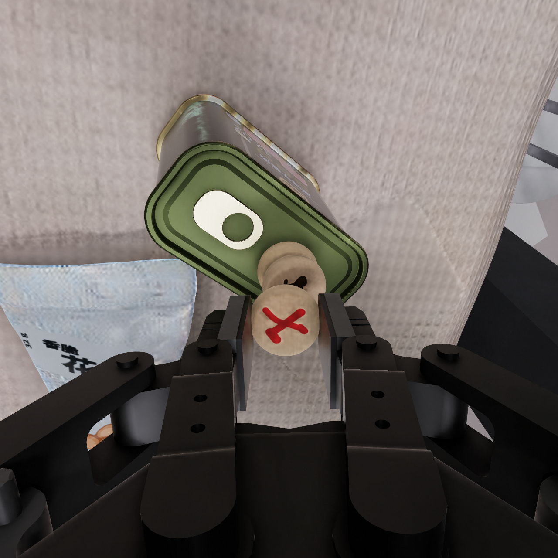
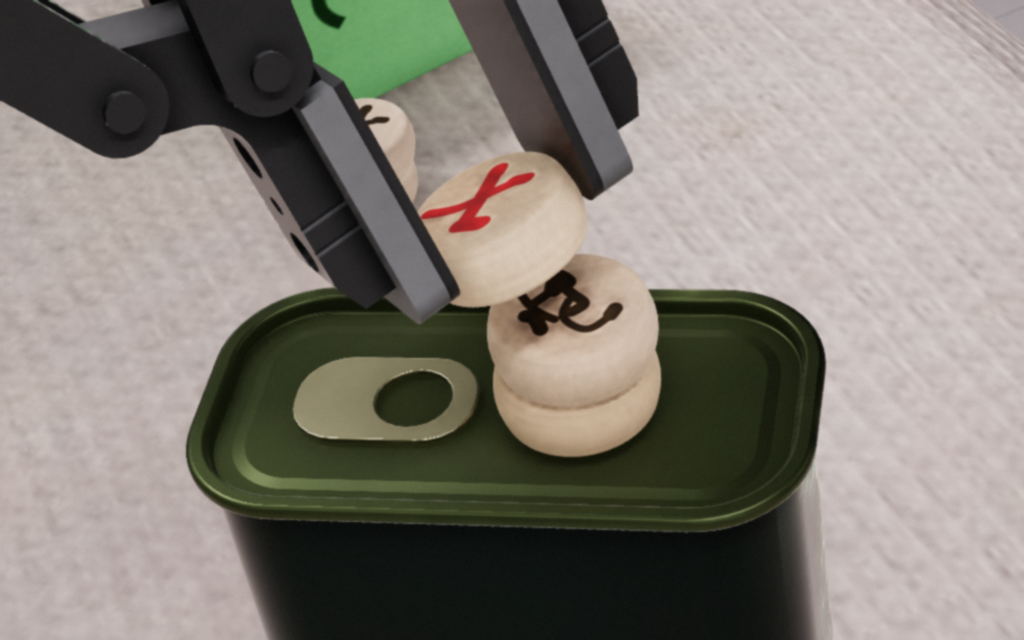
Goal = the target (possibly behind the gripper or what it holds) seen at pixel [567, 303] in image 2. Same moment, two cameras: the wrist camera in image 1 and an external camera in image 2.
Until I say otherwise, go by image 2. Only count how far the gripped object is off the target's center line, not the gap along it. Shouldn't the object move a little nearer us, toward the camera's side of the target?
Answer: No

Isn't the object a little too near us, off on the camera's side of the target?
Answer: Yes

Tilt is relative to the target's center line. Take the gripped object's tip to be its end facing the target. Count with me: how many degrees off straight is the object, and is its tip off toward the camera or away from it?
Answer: 10 degrees, toward the camera.

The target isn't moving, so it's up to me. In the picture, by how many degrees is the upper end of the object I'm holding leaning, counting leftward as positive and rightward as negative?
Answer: 15°

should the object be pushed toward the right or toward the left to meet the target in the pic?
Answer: toward the right
